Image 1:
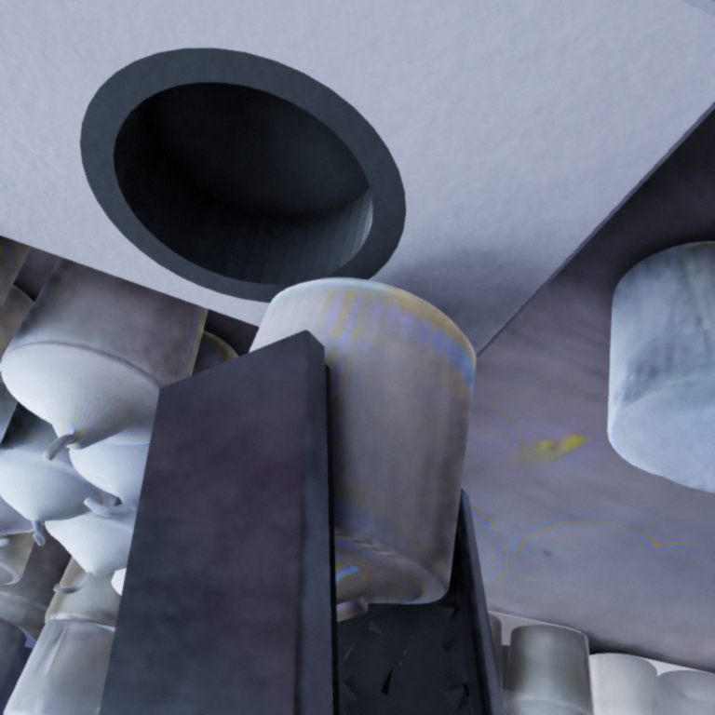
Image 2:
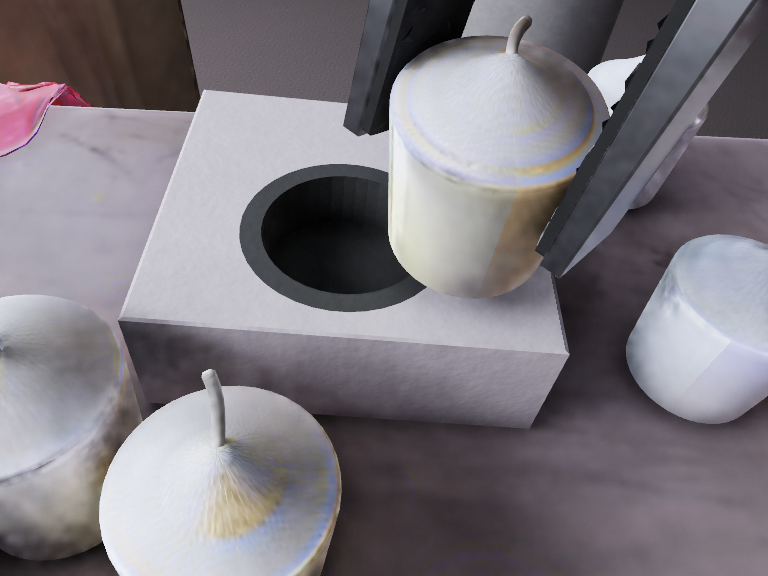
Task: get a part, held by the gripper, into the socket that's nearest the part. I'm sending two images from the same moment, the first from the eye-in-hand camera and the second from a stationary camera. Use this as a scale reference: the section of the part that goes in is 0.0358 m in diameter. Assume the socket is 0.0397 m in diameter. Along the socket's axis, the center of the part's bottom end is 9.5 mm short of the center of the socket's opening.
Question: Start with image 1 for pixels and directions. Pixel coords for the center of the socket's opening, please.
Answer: (243, 196)

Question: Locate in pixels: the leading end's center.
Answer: (372, 333)

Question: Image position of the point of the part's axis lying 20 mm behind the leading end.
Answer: (339, 446)

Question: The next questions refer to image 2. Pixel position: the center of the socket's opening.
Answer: (345, 230)

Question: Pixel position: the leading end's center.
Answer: (465, 236)

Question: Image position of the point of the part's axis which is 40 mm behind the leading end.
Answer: (500, 94)

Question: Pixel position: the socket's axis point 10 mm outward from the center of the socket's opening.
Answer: (348, 198)

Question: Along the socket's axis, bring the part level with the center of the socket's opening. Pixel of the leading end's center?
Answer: (457, 266)

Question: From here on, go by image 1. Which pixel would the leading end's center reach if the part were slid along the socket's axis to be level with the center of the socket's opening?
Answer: (381, 289)

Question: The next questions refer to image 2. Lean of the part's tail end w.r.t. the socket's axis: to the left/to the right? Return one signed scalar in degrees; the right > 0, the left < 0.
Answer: -2

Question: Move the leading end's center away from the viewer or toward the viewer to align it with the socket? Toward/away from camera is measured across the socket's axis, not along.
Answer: away

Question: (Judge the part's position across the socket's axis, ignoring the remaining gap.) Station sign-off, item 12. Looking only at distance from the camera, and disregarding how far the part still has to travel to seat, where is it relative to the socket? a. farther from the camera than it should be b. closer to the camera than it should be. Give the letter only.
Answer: b

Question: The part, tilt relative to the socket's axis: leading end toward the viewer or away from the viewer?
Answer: away

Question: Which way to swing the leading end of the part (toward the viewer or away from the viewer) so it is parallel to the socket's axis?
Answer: toward
